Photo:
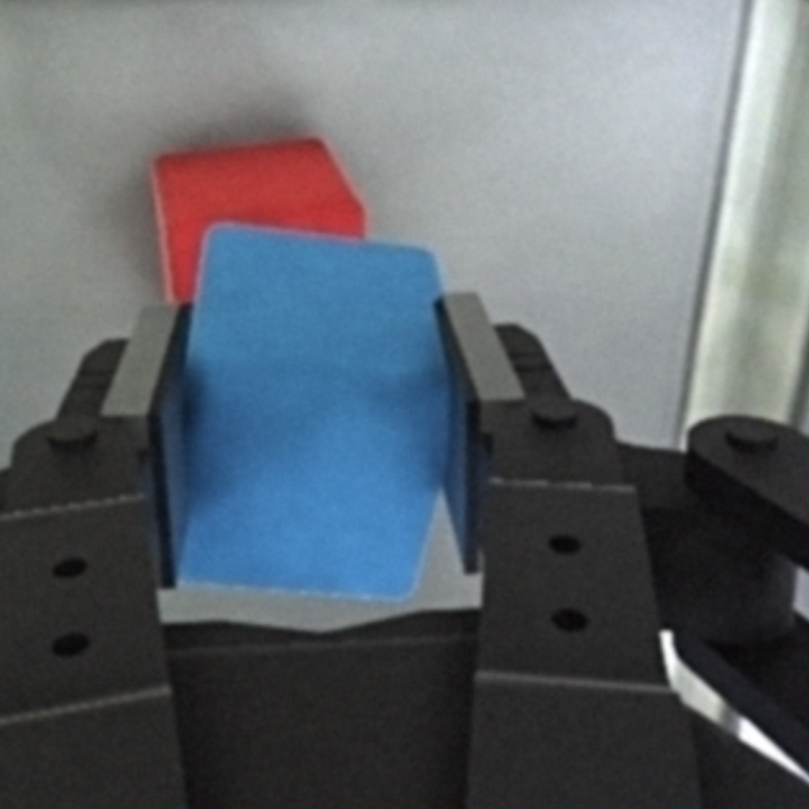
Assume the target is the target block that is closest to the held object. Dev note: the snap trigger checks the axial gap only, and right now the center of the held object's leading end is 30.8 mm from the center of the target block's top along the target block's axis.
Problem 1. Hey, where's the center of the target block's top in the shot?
[275, 314]

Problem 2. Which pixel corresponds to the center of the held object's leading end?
[305, 337]

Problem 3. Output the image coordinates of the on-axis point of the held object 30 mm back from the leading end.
[309, 463]

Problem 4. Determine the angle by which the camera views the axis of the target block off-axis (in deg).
31.6°

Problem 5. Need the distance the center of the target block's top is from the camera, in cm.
20.5 cm

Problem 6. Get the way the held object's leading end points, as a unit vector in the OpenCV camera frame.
[-0.05, -0.47, 0.88]

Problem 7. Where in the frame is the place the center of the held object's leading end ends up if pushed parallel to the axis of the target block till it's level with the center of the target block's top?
[271, 249]

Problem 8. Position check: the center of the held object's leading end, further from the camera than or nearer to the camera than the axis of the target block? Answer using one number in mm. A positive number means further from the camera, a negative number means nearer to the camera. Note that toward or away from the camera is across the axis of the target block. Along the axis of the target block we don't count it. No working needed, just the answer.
-13

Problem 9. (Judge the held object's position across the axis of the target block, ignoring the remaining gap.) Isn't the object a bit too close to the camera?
Yes

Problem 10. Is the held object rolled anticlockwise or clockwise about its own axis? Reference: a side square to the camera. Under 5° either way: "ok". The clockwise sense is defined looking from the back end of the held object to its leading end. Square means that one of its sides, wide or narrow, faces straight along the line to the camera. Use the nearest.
Clockwise

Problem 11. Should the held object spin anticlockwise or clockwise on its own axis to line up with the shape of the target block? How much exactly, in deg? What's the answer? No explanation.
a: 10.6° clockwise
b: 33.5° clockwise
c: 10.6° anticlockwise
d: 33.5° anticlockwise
c

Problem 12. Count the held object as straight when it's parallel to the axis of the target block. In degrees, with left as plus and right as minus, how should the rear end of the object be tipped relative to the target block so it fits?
-10.6°

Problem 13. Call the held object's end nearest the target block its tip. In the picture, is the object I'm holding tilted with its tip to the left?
No

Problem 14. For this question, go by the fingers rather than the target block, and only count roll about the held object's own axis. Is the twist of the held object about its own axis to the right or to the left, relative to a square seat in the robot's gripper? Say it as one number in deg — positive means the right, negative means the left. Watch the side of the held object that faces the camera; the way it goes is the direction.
10.2
